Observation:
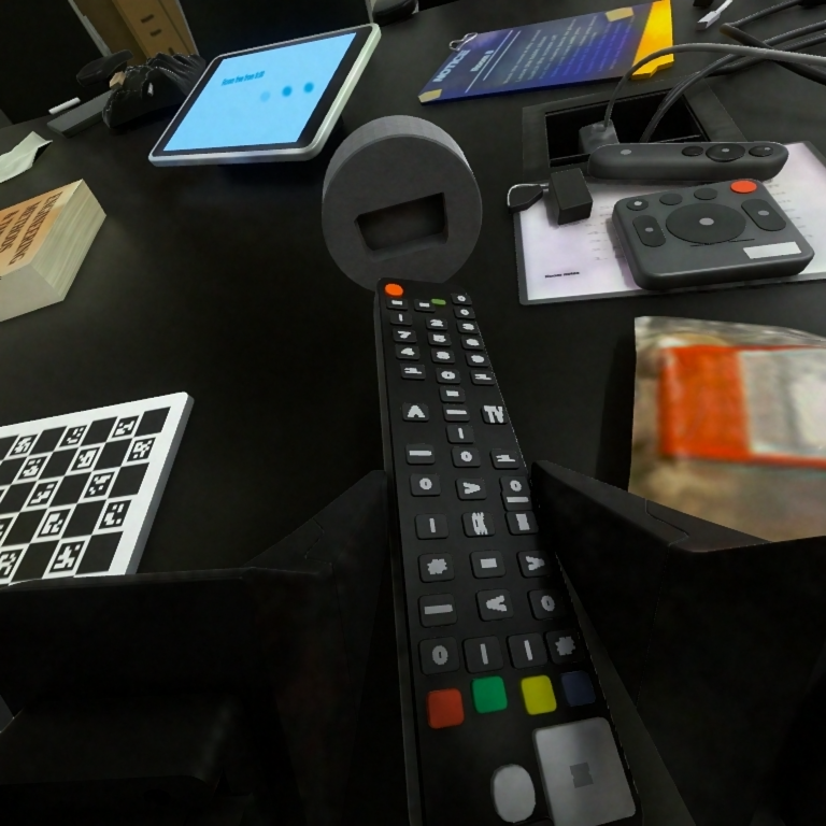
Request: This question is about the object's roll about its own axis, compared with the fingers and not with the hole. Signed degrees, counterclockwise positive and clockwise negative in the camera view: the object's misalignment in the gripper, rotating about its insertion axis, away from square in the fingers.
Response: -14°

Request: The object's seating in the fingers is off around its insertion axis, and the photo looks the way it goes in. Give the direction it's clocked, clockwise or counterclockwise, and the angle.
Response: clockwise, 14°

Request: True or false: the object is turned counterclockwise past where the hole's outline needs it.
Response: False

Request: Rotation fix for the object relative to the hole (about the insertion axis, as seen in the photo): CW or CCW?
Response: CCW

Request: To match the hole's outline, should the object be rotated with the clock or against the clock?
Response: against

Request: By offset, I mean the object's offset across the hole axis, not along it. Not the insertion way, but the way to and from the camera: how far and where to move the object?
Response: 11.9 mm closer to the camera

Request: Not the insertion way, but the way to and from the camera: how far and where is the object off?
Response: 11.9 mm too far from the camera
